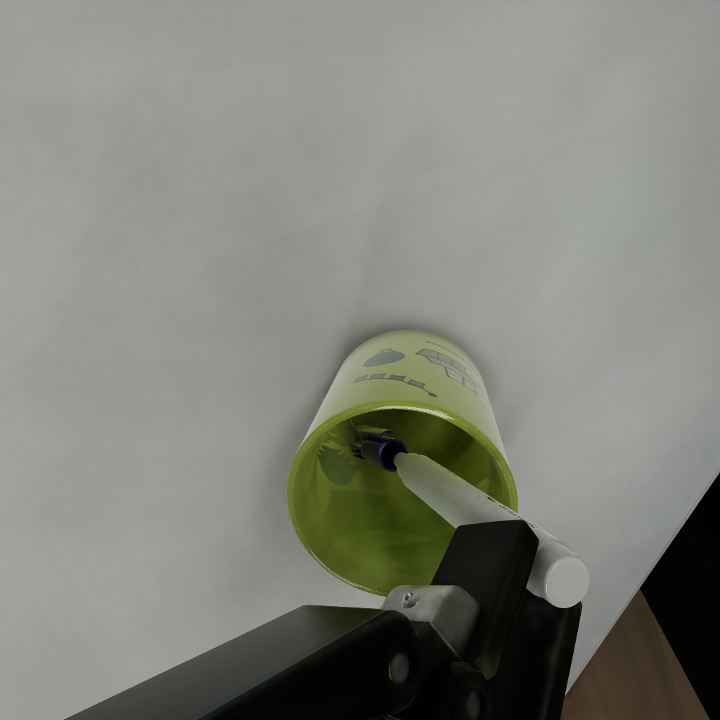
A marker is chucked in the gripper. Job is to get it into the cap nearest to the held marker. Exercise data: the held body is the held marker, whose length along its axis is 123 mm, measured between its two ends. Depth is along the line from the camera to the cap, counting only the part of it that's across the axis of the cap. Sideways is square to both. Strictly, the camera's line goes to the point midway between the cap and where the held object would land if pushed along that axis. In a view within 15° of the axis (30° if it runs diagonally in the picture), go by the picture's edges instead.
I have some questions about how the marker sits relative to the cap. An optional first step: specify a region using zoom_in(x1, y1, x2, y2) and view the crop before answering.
zoom_in(350, 410, 450, 510)
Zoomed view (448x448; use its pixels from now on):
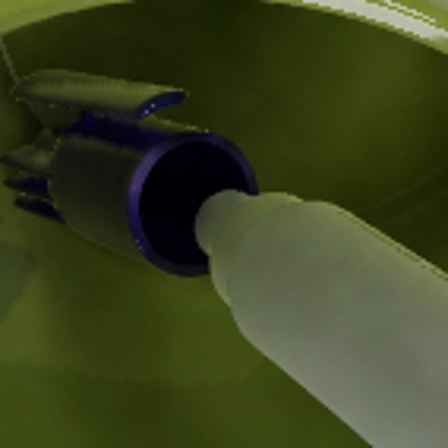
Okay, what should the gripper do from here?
Swing the marker's tail end 7.1 degrees up in the image and 5.1 degrees farther from the camera, pivoting on its leading end. Then push it straight in.
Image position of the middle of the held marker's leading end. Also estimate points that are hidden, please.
x=204, y=207
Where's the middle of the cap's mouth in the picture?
x=195, y=204
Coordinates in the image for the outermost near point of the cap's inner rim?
x=141, y=186
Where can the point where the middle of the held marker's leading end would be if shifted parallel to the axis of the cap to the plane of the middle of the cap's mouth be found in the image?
x=194, y=204
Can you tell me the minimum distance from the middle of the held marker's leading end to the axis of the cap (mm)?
0 mm
